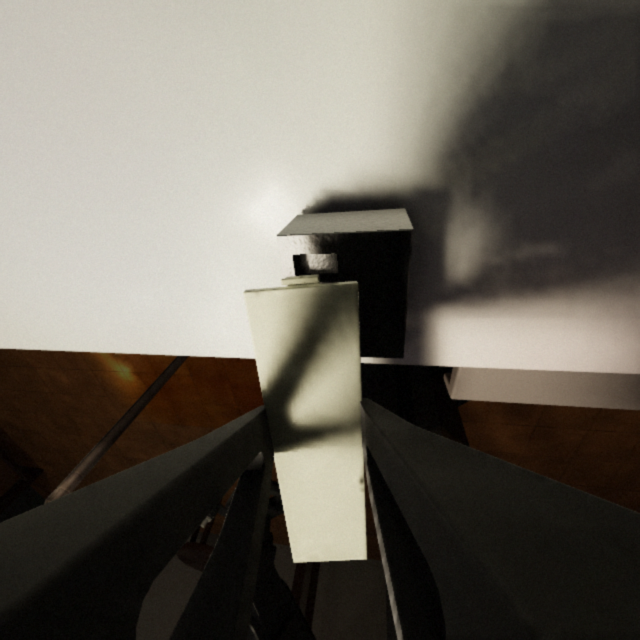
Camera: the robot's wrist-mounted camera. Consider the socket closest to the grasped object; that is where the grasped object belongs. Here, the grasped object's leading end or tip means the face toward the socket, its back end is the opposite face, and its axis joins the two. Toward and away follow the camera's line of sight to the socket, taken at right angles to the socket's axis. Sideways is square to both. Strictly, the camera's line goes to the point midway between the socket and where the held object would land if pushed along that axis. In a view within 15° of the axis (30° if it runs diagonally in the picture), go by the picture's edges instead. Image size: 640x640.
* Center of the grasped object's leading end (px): [303, 280]
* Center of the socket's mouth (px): [315, 268]
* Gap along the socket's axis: 13.5 mm

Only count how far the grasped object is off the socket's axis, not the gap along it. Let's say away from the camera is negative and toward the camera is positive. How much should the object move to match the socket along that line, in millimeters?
-1.0 mm

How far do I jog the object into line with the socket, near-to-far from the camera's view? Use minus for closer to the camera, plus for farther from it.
+1.0 mm
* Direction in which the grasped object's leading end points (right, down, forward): [0.00, -0.37, 0.93]
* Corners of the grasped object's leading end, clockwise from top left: [286, 275], [319, 273], [320, 284], [288, 287]
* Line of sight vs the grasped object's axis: 14 degrees
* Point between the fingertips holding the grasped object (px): [315, 420]

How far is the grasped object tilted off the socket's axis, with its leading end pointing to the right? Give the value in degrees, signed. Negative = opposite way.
-4

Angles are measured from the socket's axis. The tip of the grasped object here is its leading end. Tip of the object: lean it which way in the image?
Right

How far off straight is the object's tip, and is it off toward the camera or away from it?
13°, away from the camera

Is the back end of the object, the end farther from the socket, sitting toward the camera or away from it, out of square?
Toward the camera
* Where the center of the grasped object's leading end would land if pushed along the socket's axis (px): [312, 263]
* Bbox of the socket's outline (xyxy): [292, 253, 338, 282]
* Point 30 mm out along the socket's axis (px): [294, 314]
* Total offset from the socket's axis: 2.1 mm
